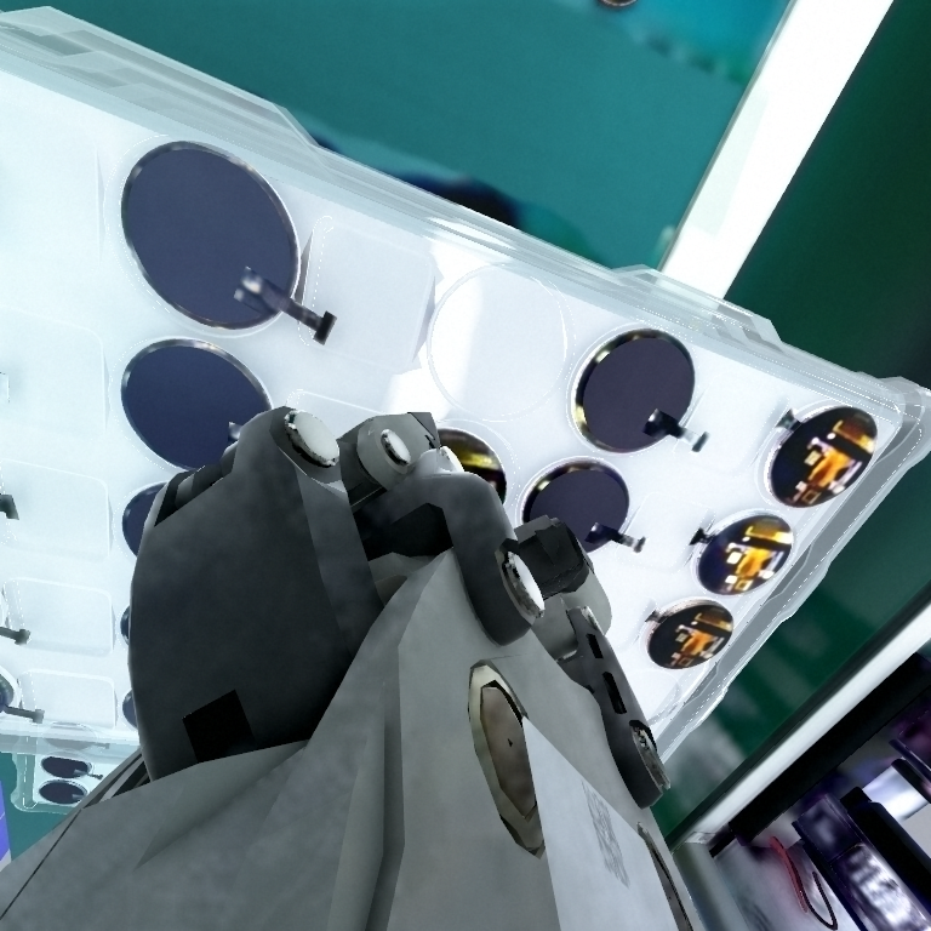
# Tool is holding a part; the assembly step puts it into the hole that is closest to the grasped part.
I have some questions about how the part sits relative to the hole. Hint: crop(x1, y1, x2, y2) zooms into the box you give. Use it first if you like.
crop(310, 260, 630, 580)
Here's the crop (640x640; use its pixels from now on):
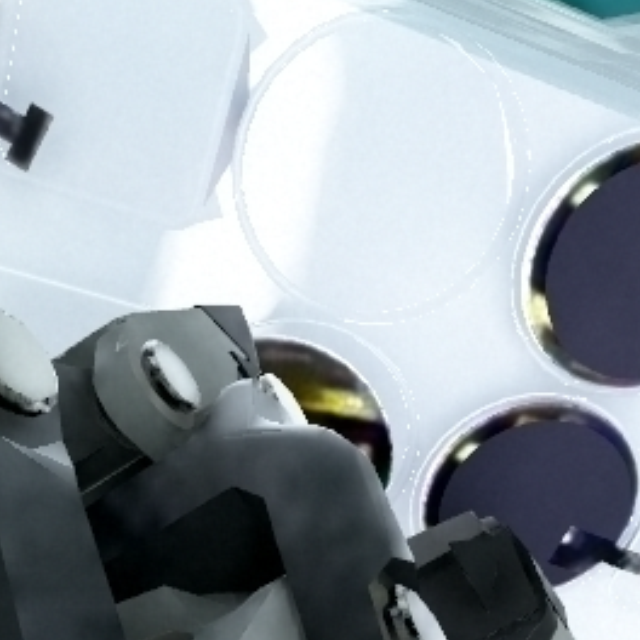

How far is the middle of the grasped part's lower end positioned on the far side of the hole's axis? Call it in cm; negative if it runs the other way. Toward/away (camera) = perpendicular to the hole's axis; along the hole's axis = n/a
-0.15

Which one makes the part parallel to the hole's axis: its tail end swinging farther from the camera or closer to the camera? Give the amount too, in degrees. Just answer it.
2° farther

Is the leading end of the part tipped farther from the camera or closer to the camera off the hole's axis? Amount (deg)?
2° farther

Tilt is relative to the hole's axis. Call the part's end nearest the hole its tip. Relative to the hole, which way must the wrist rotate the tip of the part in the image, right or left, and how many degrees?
Left, 5 degrees

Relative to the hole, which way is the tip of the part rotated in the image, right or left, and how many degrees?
Right, 5 degrees

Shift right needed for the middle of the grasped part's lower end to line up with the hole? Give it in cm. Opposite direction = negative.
0.47

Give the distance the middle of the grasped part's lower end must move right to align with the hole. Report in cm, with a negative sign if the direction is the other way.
0.47

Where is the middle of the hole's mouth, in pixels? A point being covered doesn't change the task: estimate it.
[290, 445]

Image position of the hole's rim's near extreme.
[276, 320]

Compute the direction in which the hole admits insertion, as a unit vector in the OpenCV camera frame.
[-0.09, -0.39, 0.92]

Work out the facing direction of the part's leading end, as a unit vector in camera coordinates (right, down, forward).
[-0.01, -0.37, 0.93]

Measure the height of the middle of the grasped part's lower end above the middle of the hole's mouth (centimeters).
0.57

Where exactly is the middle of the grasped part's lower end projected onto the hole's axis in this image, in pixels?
[292, 458]

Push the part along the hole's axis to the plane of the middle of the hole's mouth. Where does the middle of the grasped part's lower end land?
[265, 441]
